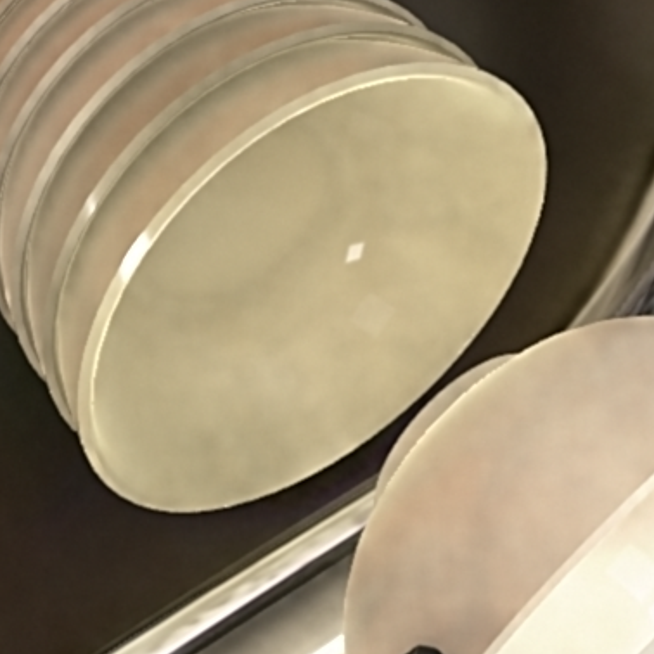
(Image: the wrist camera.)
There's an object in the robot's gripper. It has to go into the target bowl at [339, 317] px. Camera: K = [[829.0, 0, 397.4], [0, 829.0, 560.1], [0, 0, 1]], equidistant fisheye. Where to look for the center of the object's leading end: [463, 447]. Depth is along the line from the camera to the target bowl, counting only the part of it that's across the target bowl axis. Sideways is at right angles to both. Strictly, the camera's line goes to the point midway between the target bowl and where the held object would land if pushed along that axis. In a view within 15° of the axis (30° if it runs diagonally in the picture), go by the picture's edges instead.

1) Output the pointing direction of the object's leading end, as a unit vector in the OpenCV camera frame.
[-0.63, -0.67, 0.39]
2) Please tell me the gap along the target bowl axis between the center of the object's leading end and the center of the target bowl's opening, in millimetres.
31
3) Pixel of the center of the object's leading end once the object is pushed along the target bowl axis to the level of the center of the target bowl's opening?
[377, 355]
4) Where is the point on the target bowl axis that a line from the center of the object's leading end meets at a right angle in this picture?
[433, 417]
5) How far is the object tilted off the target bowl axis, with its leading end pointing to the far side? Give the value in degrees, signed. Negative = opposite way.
6
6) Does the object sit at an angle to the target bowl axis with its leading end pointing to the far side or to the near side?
Far side
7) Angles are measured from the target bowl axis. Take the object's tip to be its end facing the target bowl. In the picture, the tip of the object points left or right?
left
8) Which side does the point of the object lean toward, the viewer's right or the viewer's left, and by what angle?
The viewer's left, 4°
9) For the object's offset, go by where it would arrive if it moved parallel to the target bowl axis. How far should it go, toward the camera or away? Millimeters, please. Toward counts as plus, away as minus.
+24 mm
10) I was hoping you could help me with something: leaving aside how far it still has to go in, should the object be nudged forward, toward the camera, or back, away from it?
forward
